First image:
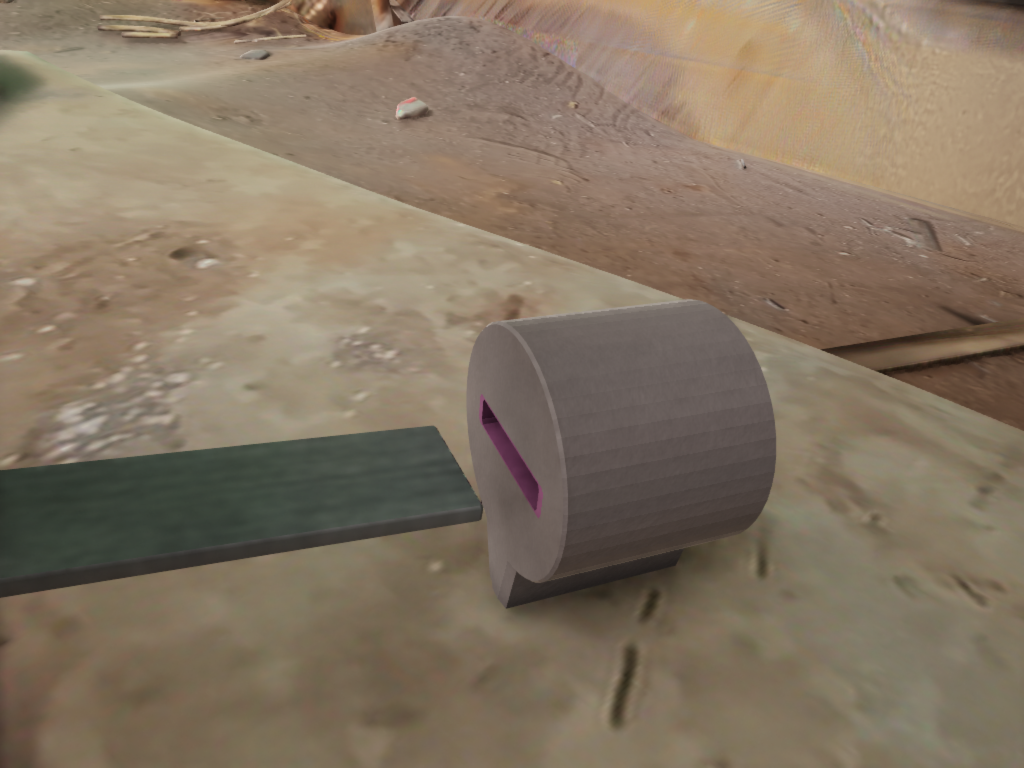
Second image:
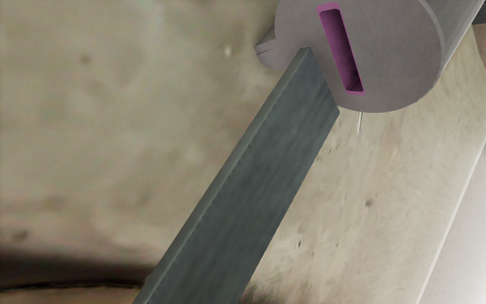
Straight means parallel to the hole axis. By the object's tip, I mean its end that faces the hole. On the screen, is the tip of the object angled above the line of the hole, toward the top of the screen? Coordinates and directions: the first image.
No

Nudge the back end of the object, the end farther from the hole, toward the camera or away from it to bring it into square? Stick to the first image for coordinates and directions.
Away from it

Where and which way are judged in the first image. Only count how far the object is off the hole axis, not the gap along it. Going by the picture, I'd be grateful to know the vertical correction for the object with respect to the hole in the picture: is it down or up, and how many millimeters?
Up, 1.5 mm
